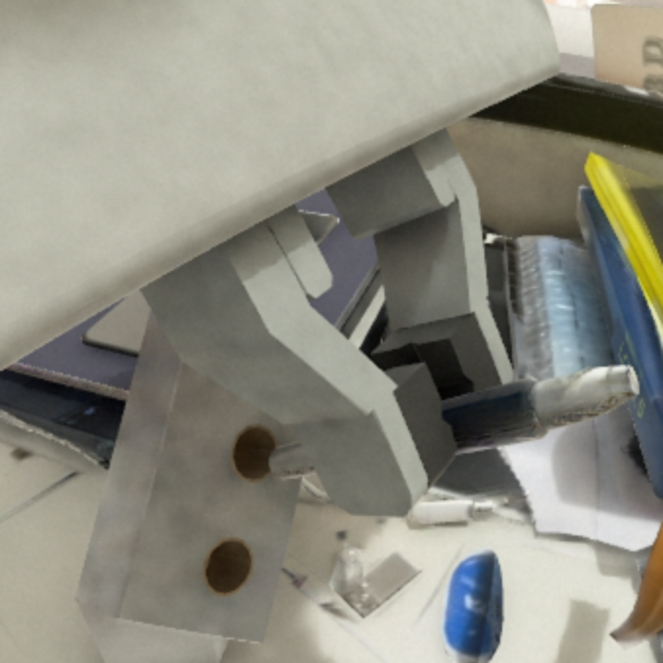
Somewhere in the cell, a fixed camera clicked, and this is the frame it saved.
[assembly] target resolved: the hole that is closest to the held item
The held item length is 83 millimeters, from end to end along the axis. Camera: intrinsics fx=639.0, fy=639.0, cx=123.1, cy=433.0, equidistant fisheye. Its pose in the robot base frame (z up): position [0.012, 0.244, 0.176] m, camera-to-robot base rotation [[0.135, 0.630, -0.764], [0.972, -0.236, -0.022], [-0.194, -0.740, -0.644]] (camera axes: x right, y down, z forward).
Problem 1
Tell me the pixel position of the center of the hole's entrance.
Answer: (255, 453)
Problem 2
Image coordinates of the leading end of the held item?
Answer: (280, 463)
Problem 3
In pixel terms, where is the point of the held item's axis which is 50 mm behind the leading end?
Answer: (454, 424)
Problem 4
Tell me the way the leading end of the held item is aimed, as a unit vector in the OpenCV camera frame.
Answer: [-0.36, 0.16, 0.92]
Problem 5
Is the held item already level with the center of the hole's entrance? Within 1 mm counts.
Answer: no
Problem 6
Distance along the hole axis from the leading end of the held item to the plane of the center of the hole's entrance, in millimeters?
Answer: 9 mm
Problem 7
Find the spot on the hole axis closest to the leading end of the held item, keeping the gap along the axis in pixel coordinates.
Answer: (280, 452)
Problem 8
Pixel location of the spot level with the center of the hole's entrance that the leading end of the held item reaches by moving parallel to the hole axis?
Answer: (255, 463)
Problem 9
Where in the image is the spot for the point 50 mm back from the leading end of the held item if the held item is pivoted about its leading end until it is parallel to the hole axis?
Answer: (469, 460)
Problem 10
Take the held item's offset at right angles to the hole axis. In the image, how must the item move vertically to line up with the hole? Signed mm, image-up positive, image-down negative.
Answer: +2 mm
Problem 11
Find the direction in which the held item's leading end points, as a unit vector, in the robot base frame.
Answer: [-0.65, -0.41, -0.64]
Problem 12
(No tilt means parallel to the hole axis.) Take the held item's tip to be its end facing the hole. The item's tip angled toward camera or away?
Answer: away
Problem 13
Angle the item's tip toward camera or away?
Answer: toward
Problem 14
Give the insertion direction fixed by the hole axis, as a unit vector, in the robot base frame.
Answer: [-0.72, -0.45, -0.53]
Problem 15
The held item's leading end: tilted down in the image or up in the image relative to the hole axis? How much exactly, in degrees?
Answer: down, 7 deg
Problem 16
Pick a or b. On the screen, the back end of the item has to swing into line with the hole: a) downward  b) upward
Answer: a
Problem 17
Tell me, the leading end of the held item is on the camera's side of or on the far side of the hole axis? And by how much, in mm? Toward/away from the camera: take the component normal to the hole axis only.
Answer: 0 mm
